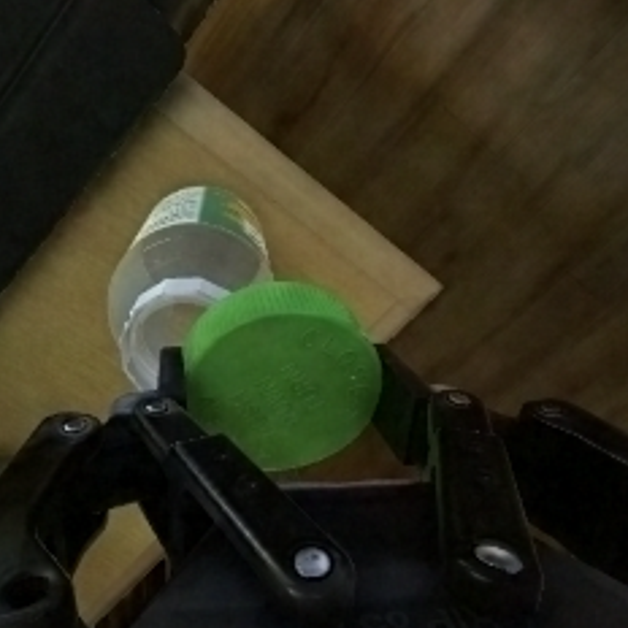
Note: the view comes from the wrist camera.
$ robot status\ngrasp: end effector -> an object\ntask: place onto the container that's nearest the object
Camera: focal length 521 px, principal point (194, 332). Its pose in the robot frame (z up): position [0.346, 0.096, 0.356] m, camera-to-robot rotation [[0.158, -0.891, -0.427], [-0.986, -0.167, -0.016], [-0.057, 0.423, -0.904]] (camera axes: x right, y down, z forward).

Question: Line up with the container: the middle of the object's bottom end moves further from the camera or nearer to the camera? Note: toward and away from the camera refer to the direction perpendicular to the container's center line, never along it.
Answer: further
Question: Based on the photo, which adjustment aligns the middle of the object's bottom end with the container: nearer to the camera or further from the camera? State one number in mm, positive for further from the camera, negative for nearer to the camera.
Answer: +13.5
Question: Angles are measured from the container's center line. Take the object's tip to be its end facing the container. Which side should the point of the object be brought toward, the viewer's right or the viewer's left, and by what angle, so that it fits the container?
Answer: The viewer's right, 6°
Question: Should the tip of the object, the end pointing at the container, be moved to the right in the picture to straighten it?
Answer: Yes
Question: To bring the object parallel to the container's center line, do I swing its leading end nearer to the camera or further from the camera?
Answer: further
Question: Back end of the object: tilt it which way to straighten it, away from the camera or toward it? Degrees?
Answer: Toward the camera, 7°
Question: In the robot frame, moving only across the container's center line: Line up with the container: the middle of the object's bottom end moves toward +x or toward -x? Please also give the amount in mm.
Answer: 18.5 mm -x
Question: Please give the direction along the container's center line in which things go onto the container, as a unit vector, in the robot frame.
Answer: [0.00, 0.00, -1.00]
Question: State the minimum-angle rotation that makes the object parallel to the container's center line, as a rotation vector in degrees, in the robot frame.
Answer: [-7, 6, 0]
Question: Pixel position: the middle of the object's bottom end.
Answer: (271, 363)
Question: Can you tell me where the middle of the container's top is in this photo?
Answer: (185, 352)
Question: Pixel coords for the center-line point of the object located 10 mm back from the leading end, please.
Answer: (277, 382)
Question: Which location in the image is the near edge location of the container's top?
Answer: (183, 289)
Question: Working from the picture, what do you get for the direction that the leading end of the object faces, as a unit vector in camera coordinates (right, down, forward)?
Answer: [-0.05, -0.53, 0.85]
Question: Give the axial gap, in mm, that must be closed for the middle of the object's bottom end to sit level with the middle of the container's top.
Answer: 32.7 mm
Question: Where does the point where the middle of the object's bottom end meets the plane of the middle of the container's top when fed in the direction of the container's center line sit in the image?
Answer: (265, 322)
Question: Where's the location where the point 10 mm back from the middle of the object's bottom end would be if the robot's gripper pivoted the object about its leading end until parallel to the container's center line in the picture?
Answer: (274, 379)
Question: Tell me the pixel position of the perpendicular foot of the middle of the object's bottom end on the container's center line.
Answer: (178, 397)
